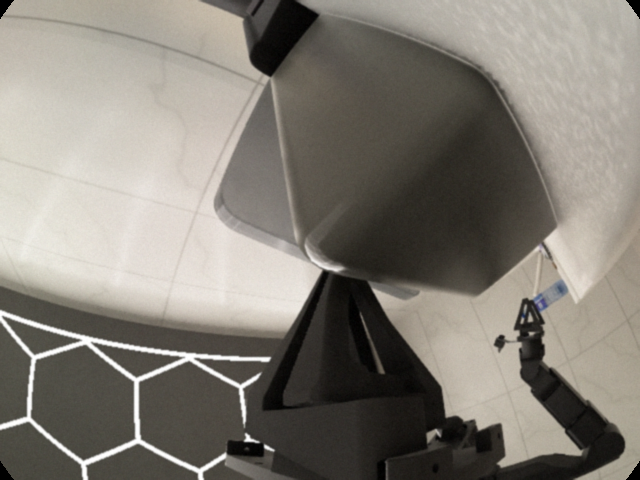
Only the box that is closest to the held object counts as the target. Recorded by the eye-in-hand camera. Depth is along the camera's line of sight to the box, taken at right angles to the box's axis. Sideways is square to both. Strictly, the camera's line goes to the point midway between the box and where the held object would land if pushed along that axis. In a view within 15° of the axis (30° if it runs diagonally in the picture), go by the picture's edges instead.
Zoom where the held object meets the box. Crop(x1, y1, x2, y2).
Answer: crop(250, 40, 630, 420)
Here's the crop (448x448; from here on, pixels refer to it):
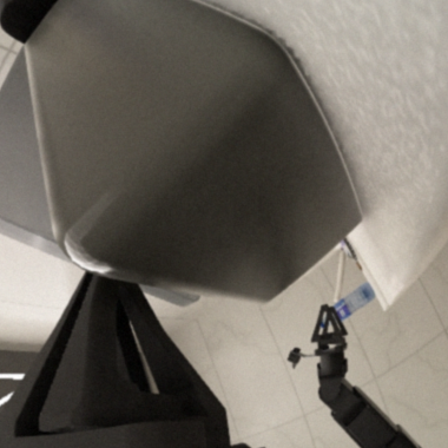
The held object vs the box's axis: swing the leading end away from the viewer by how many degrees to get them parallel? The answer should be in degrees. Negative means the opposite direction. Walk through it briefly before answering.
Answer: Leading end at [98, 139]
10 mm back along its center line: [89, 149]
If it were straight, that would be at [90, 150]
The difference has a component of 0.3 px away from the viewer
At about 0.56 px/mm, that's 0.3 / 0.56 = 0.5 mm
Its tail end leans asin(0.5 / 10) = 3° that way, so its leading end points toward the viewer
Answer: 3
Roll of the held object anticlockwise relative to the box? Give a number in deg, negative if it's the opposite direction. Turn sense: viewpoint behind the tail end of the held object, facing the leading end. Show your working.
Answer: Across its leading end, its midline runs from [3, 82] to [170, 188]
Matched to the box, that would run from [1, 90] to [167, 179]
So it's rolled about 9° anticlockwise
Answer: 9
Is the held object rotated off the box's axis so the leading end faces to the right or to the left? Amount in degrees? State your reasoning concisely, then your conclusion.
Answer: Leading end at [98, 139]
10 mm back along its center line: [89, 149]
If it were straight, that would be at [90, 150]
The difference has a component of 1.1 px to the left
At about 1.48 px/mm, that's 1.1 / 1.48 = 0.7 mm
Its tail end leans asin(0.7 / 10) = 4° that way, so its leading end points to the right
Answer: right, 4 deg
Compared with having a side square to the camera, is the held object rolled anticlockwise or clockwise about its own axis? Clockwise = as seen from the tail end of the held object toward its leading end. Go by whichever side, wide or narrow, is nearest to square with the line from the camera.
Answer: clockwise
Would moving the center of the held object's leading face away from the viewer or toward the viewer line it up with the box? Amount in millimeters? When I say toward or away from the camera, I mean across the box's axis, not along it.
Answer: Hard to tell from this view: probably between 21.0 mm toward and 10.0 mm toward. I'd look again from closer, or from another side.
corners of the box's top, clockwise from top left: [23, 41], [155, 116], [270, 308], [57, 268]
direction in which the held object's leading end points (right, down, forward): [0.60, -0.53, -0.60]
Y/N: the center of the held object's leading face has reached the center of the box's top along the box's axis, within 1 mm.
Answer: no
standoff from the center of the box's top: 17.9 mm
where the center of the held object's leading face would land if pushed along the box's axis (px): [115, 119]
